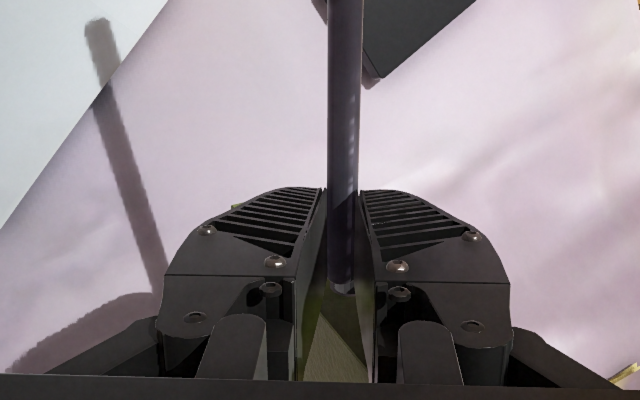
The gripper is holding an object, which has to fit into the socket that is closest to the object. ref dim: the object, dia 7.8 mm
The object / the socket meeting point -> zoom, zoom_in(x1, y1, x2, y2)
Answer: zoom_in(230, 150, 410, 330)
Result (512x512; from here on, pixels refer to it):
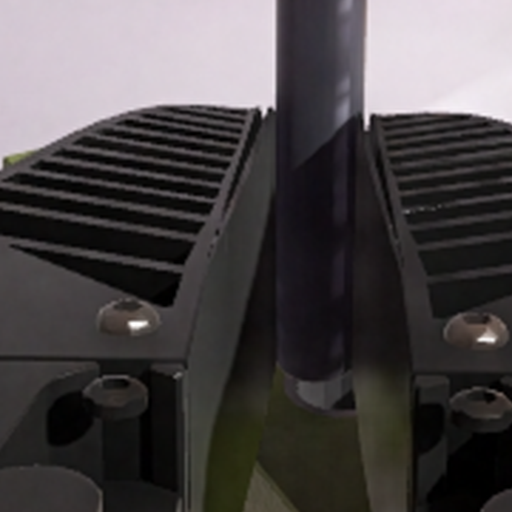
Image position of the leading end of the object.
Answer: (315, 364)
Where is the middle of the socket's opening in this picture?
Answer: (339, 383)
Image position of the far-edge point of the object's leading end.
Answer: (316, 341)
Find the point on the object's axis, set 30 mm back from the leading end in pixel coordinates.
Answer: (320, 82)
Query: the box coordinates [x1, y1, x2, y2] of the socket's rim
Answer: [293, 357, 385, 410]
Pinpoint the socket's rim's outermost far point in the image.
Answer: (339, 357)
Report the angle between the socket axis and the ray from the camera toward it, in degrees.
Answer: 55°
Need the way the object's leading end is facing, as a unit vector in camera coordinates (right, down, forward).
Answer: [0.00, 0.89, 0.45]
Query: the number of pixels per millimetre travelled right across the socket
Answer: 10.0
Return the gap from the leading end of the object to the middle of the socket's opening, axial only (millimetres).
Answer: 5 mm
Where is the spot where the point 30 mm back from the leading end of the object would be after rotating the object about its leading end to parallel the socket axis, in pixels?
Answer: (318, 83)
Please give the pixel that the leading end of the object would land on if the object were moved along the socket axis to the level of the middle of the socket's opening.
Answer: (315, 406)
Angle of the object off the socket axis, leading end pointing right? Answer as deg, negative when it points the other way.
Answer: 0
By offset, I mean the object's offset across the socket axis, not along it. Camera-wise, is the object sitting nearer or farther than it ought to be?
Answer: nearer
